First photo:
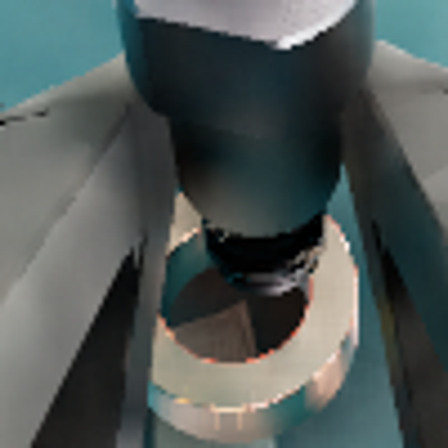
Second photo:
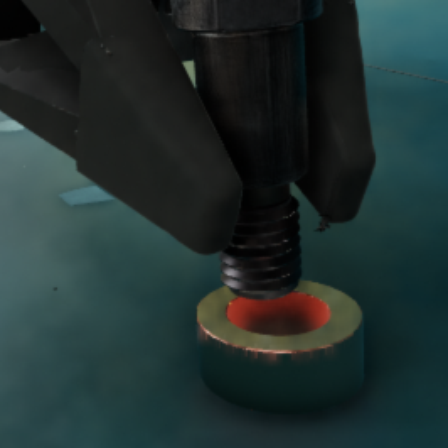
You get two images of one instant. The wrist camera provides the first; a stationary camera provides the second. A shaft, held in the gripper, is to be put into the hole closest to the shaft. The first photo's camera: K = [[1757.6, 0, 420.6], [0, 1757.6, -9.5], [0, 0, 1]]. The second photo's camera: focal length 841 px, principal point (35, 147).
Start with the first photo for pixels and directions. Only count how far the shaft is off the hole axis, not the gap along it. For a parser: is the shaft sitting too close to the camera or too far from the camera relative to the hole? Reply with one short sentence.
It is too far from the camera.
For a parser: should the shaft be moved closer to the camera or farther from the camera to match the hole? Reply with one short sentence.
It should be moved closer to the camera.
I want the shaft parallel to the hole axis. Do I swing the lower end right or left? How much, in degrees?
Right, 1°
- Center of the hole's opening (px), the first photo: (234, 290)
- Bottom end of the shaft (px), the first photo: (267, 247)
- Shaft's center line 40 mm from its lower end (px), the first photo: (251, 41)
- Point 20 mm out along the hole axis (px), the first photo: (221, 204)
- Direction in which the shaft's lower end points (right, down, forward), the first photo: [-0.04, 0.53, 0.84]
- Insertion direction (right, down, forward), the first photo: [-0.03, 0.53, 0.84]
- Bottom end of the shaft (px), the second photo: (259, 285)
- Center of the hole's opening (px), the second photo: (277, 311)
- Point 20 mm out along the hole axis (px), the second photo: (272, 189)
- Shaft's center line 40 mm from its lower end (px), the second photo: (244, 19)
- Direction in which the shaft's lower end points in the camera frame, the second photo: [0.12, 0.96, 0.26]
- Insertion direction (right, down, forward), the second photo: [0.11, 0.96, 0.26]
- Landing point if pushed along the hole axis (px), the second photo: (261, 321)
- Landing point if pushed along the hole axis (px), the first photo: (270, 271)
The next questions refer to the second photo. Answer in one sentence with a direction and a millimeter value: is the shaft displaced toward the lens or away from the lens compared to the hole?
It is displaced 3.4 mm toward the lens.
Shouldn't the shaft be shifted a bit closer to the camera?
No
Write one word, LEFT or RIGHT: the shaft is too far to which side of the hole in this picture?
LEFT
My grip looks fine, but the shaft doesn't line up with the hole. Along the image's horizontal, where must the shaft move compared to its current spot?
To the right of it.
